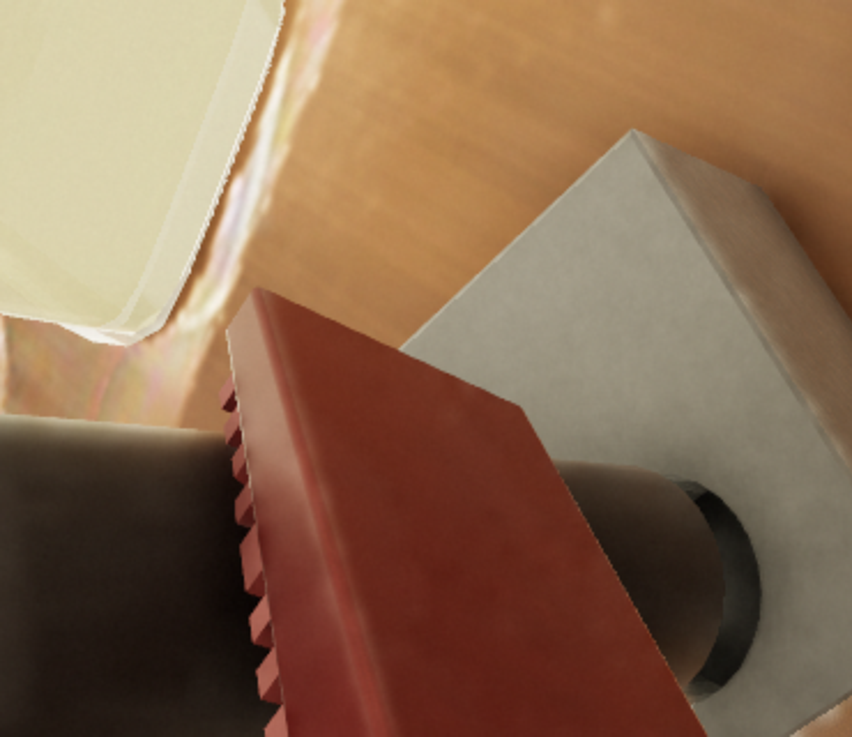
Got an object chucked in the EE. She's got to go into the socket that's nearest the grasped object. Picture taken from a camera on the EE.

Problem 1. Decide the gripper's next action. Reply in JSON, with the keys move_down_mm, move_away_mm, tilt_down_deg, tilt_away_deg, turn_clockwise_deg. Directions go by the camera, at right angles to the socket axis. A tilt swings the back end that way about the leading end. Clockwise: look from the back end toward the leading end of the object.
{"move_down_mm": 0.6, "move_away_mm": 2.2, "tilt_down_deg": 0, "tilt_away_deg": 1, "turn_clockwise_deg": 0}
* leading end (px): (624, 585)
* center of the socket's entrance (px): (656, 590)
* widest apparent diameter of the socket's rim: 236 px
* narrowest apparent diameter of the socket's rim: 198 px
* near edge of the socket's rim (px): (761, 585)
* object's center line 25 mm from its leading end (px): (460, 594)
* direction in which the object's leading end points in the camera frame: [0.55, 0.10, 0.83]
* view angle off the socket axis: 32 degrees
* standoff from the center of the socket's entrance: 9.3 mm
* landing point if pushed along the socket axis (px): (674, 583)
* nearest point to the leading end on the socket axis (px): (606, 593)
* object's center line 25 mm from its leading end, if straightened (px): (457, 593)
